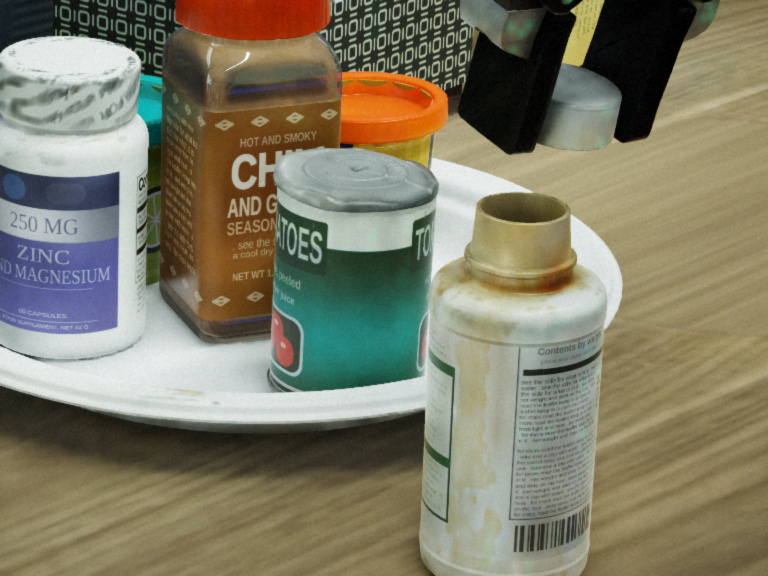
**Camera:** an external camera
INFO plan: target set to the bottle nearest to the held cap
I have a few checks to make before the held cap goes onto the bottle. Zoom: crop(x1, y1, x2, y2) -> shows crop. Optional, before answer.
crop(400, 30, 660, 290)
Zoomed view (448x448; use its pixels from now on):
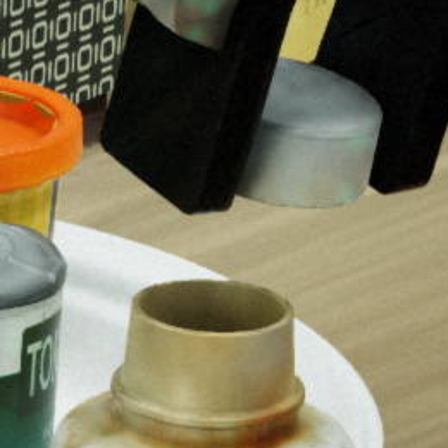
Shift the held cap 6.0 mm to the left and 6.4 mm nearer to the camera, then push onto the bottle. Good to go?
No. Swing the held cap's upper end 10° to the left and 4° further from the camera, pivoting on its leading end. Then make that move, and guide it straight on.
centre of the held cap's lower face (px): [266, 167]
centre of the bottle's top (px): [212, 305]
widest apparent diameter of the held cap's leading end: 204 px
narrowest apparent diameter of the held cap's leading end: 77 px
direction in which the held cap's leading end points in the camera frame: [-0.20, 0.87, 0.44]
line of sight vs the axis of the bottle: 70°
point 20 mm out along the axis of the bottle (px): [222, 166]
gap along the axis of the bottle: 18.1 mm
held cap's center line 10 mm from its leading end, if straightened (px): [271, 97]
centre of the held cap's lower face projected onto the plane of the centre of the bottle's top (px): [257, 292]
